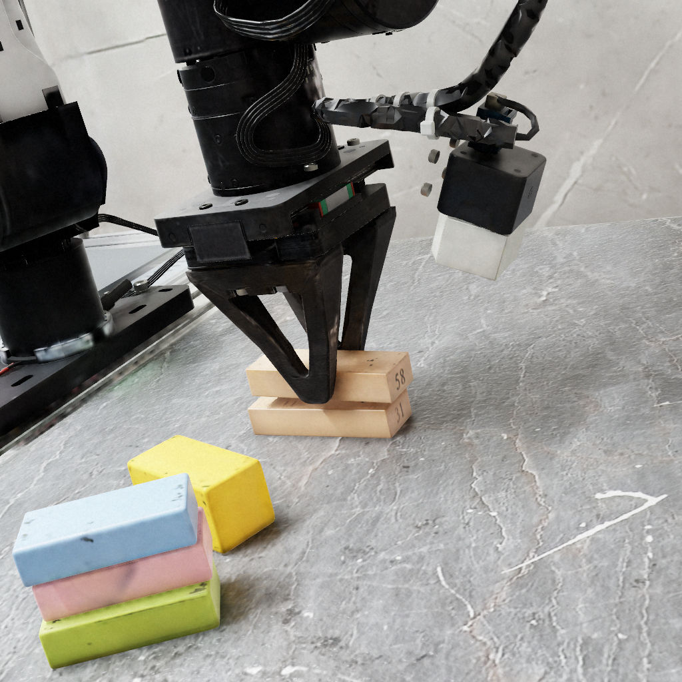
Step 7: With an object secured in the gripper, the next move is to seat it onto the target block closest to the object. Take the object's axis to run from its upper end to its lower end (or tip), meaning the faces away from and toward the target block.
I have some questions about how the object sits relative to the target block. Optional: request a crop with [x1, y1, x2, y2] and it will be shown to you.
[230, 280, 510, 560]
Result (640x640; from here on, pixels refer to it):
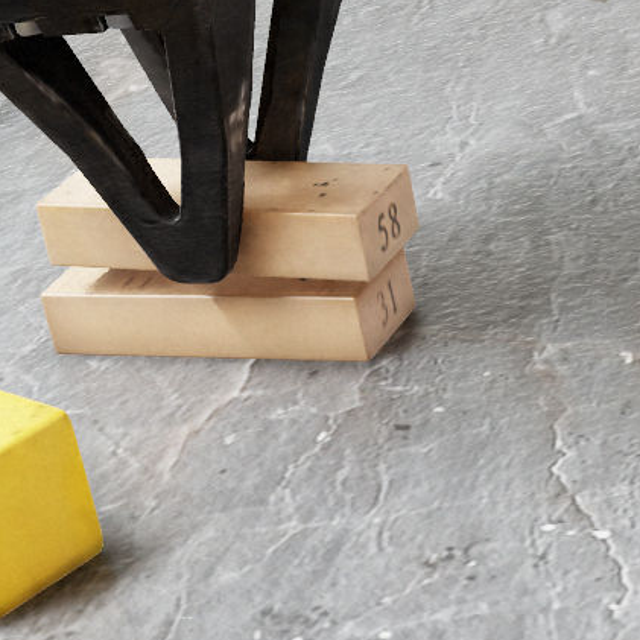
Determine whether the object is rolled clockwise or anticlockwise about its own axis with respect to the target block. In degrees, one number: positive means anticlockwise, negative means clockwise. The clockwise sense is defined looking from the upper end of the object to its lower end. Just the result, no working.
-1
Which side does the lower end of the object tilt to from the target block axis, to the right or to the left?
left
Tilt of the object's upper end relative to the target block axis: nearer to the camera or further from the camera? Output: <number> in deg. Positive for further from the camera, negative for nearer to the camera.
-1
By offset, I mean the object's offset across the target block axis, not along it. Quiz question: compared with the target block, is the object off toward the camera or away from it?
Toward it
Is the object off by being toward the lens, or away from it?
Toward the lens, 6 mm.
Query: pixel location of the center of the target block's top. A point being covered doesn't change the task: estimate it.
(217, 269)
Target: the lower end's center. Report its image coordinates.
(232, 248)
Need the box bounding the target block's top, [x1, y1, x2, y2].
[36, 242, 405, 298]
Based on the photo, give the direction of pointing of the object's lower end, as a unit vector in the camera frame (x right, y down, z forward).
[0.19, 0.92, 0.36]
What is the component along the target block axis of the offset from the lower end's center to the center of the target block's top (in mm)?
6 mm
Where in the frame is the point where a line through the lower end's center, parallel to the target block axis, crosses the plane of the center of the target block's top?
(238, 275)
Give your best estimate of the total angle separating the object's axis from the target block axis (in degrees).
2°
